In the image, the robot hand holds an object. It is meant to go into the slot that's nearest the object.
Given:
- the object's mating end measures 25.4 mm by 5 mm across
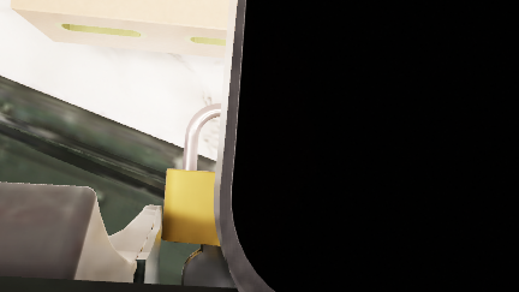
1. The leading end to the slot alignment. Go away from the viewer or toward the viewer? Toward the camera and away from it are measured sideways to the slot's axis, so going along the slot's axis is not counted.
Away
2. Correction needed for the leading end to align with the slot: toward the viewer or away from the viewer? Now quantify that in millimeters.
Away, 11.4 mm
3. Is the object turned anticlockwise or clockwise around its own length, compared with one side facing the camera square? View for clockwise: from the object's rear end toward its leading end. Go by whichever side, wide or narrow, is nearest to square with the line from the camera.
Anticlockwise
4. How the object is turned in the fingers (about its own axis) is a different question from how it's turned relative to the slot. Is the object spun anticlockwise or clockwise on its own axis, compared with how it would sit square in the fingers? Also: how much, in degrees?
Anticlockwise, 7°
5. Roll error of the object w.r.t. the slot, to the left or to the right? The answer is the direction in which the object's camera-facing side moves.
Left
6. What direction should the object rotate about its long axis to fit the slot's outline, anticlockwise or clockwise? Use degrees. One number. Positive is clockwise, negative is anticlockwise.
7
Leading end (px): (223, 102)
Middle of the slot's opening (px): (229, 43)
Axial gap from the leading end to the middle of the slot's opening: 24.6 mm
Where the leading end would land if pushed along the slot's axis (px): (229, 35)
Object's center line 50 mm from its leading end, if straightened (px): (210, 247)
